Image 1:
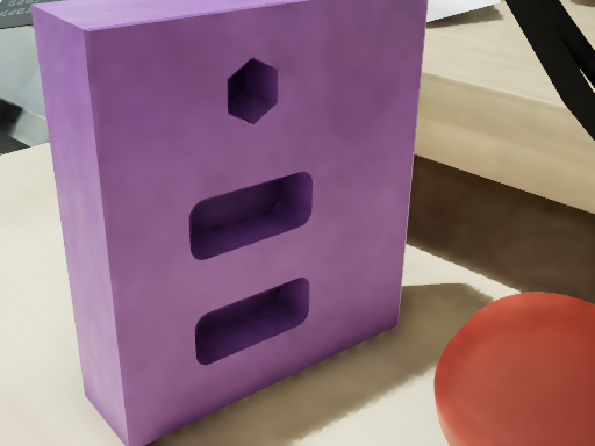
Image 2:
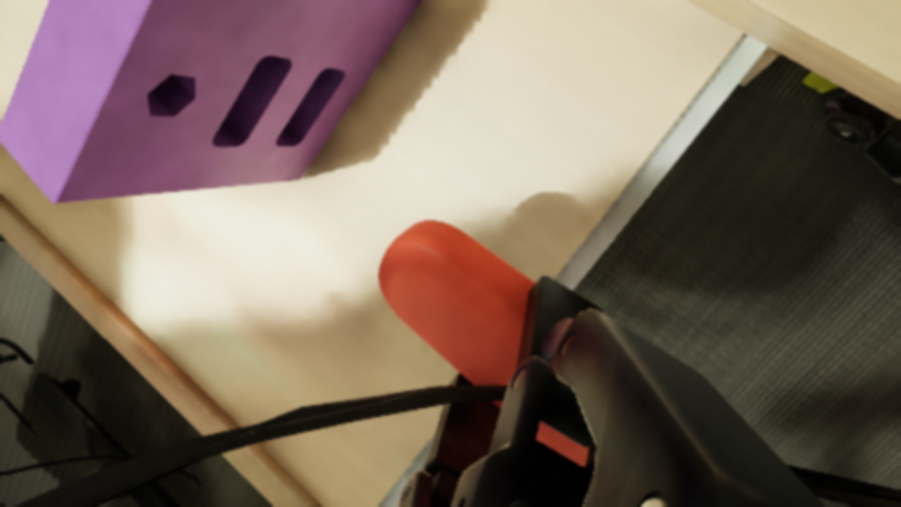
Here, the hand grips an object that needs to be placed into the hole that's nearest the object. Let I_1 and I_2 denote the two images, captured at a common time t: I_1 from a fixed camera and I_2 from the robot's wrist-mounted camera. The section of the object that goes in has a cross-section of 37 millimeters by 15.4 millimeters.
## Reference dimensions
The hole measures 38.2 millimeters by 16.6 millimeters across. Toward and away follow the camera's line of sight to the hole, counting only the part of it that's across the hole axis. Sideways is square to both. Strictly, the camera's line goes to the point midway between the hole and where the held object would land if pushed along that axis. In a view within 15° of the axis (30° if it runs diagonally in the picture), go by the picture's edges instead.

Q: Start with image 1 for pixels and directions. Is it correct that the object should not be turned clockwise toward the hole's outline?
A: No

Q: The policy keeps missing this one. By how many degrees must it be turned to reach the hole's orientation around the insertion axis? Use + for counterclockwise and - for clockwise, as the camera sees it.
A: -21.0°

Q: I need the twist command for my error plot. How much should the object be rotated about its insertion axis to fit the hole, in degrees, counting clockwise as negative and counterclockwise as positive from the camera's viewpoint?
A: -21.0°

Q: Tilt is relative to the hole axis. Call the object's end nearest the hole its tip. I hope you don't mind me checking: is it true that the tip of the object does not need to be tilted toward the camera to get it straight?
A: Yes
